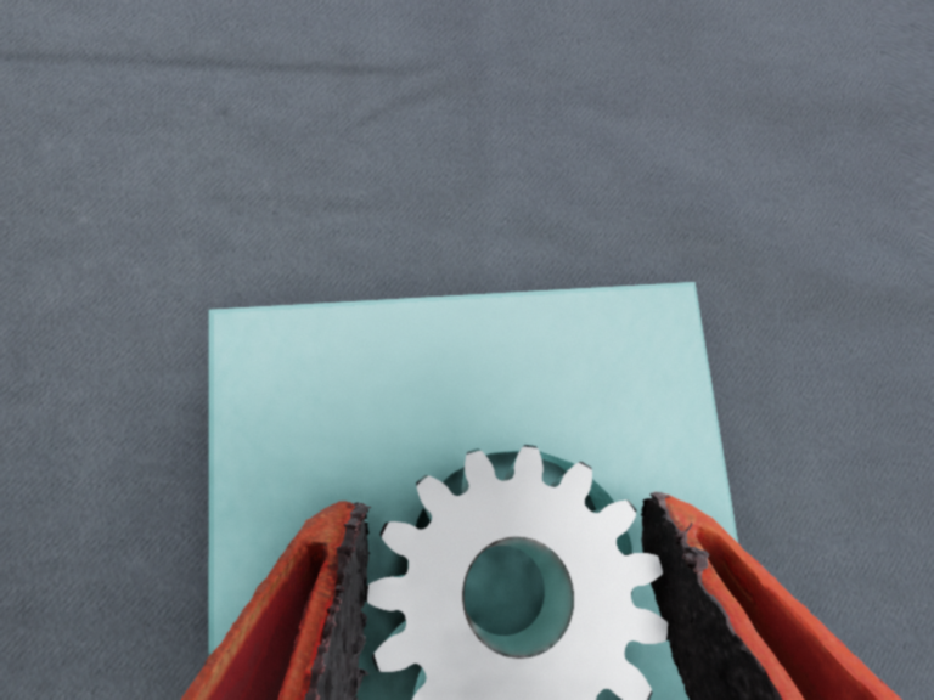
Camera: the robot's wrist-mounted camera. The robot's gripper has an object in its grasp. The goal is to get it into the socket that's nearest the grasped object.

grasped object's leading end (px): (502, 589)

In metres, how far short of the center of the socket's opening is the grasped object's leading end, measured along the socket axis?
Can't tell exactly when looking along the axis: about 0.0000 to 0.0070 m. A look from the side would settle it.
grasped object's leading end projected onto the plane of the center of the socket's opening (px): (499, 584)

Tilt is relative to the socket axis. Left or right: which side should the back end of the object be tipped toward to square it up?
Right
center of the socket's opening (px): (522, 565)
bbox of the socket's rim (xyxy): [409, 449, 633, 688]
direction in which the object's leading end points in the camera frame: [-0.03, 0.35, 0.94]

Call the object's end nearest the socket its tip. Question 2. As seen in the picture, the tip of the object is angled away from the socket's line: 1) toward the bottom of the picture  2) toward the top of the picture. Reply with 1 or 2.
1

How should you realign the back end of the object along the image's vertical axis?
Tilt it down

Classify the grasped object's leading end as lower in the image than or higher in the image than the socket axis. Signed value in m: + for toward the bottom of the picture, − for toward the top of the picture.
0.0034

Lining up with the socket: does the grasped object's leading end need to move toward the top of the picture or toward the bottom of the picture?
up
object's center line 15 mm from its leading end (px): (510, 592)
